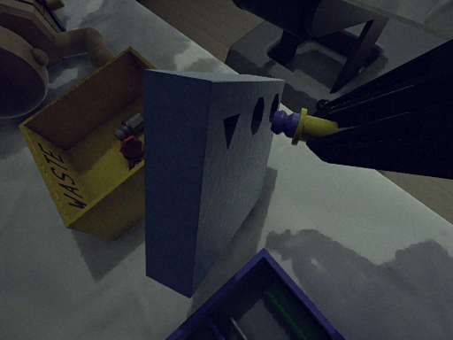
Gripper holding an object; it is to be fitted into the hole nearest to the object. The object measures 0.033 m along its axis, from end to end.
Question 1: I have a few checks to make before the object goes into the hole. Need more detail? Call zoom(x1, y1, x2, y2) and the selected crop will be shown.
zoom(210, 50, 320, 160)
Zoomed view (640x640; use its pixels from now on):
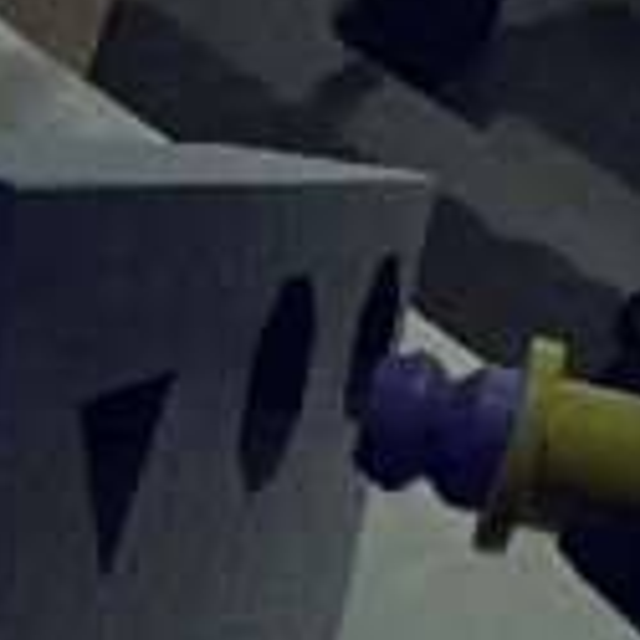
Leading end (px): (366, 412)
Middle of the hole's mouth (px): (278, 385)
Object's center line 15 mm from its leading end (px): (523, 449)
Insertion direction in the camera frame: [-0.90, -0.27, 0.33]
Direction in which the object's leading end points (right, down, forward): [-0.95, -0.27, 0.18]
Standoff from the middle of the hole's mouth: 7.2 mm
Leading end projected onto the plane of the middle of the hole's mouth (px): (295, 397)
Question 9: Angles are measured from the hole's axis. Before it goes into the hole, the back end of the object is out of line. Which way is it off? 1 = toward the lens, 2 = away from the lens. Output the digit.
2
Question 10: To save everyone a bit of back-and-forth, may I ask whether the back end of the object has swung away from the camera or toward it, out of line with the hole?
Away
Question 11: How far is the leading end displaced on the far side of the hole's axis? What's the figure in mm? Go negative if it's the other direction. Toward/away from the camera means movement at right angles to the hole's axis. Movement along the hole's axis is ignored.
6.9
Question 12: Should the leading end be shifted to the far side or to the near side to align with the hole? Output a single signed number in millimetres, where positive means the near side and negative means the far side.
6.9
